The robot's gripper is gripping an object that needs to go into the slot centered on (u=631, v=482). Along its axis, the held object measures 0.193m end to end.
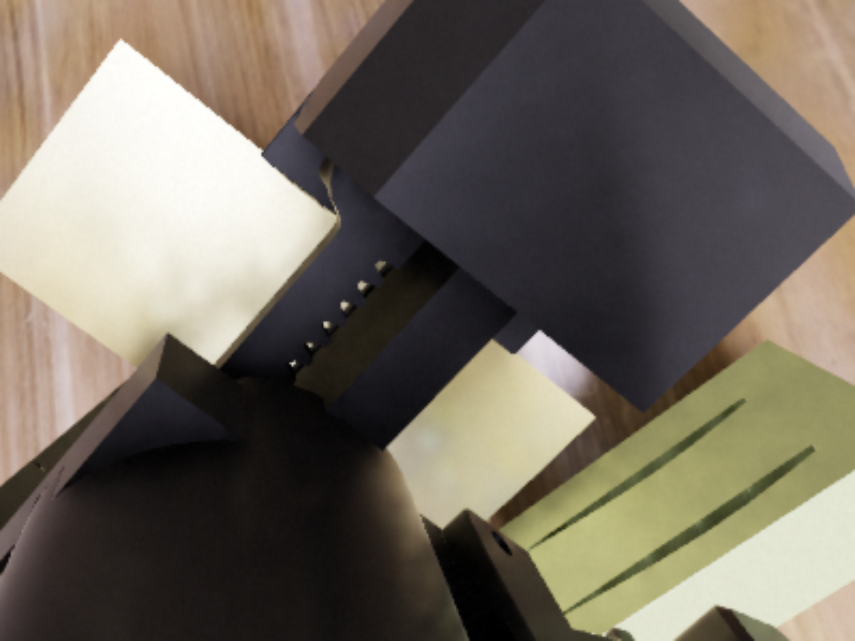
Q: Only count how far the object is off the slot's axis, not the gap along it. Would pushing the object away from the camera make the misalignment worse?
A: Yes
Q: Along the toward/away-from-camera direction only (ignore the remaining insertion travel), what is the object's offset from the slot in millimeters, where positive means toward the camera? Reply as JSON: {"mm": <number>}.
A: {"mm": -16.2}
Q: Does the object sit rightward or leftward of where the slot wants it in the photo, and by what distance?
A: Leftward, 32.4 mm
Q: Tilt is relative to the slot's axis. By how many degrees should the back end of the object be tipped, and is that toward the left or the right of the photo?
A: 8°, toward the right.
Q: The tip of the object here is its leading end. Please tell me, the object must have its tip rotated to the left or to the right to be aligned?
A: To the left.
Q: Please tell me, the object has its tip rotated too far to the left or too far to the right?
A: Too far to the right.
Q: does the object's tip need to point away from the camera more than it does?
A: no
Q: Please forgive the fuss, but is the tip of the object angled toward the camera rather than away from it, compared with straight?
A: No
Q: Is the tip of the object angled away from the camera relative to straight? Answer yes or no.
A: yes
